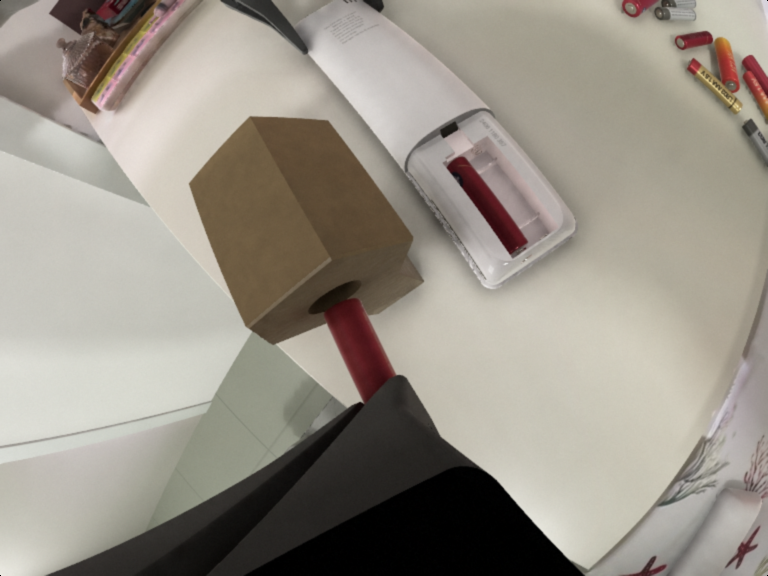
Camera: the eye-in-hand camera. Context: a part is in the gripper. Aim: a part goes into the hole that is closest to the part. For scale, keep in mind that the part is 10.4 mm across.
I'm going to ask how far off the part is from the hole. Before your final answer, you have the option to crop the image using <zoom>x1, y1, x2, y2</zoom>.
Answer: <zoom>270, 240, 460, 430</zoom>
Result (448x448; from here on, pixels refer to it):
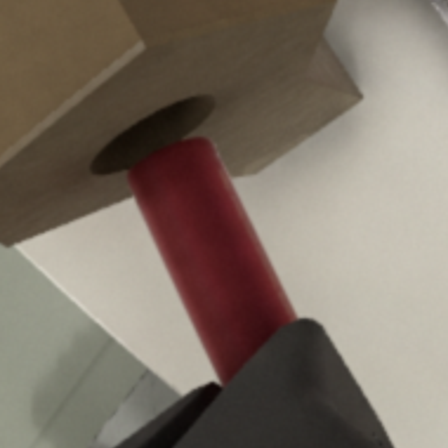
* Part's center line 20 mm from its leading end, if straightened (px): x=264, y=316
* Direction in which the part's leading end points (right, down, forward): [-0.43, -0.87, 0.22]
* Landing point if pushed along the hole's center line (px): x=157, y=139
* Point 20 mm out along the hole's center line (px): x=253, y=301
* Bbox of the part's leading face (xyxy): [122, 131, 209, 175]
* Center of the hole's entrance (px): x=154, y=136
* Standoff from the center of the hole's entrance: 1.9 mm

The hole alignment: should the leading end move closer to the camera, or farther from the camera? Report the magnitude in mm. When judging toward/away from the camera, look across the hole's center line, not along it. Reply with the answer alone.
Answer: Closer, 1.9 mm

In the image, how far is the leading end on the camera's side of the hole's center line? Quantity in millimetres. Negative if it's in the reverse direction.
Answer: -1.9

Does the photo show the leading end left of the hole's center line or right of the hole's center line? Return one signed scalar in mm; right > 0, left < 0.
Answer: 0.2

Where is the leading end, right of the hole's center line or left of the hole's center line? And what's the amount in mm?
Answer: Right, 0.2 mm
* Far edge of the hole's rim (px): x=162, y=151
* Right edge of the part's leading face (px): x=210, y=133
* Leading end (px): x=166, y=154

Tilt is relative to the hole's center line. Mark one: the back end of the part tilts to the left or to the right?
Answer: left

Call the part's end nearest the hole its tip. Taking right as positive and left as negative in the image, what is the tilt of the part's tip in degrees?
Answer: 6°
